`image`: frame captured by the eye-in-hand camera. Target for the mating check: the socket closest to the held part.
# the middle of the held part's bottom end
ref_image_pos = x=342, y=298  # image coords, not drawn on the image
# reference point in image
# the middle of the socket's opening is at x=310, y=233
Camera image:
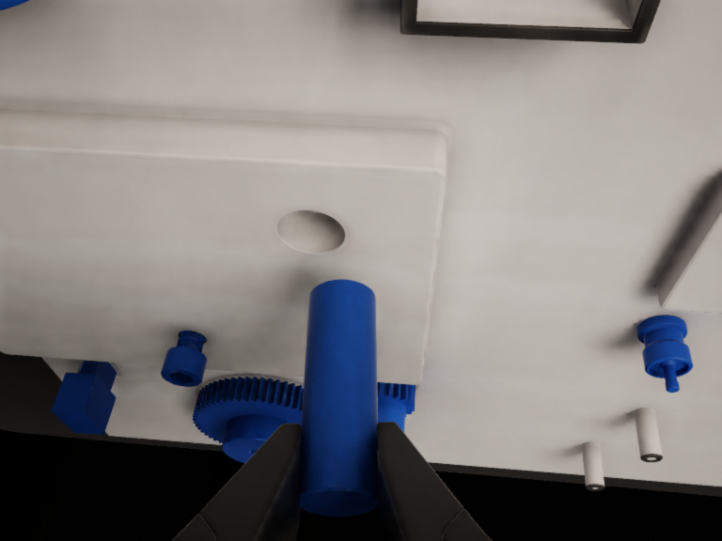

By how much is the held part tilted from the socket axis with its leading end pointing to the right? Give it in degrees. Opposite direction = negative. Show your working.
Leading end at x=342, y=298
30 mm back along its center line: x=340, y=412
If it were straight, that would be at x=327, y=414
The difference has a component of 11.9 px to the right
At about 4.65 px/mm, that's 11.9 / 4.65 = 2.6 mm
Its rear end leans asin(2.6 / 30) = 5° that way, so its leading end points to the left
So: -5
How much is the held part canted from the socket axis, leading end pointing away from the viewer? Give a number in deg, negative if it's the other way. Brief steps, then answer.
Leading end at x=342, y=298
30 mm back along its center line: x=340, y=412
If it were straight, that would be at x=327, y=414
The difference has a component of 3.0 px toward the viewer
At about 1.87 px/mm, that's 3.0 / 1.87 = 1.6 mm
Its rear end leans asin(1.6 / 30) = 3° that way, so its leading end points away from the viewer
So: 3
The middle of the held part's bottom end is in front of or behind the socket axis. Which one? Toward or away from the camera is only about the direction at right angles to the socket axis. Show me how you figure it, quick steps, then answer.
Leading end at x=342, y=298, socket at x=310, y=233
Gap along the axis ≈ 15.0 mm
Pushed straight in, it lands at x=348, y=248
Its miss has a component of 9.8 px away from the viewer
Scale that way ≈ 2.42 px/mm
Offset = 9.8 / 2.42 = 4.0 mm
So: Behind
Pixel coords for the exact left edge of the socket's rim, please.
x=276, y=227
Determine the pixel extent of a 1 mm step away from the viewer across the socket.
2.5
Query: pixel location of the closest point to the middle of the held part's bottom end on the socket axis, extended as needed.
x=302, y=282
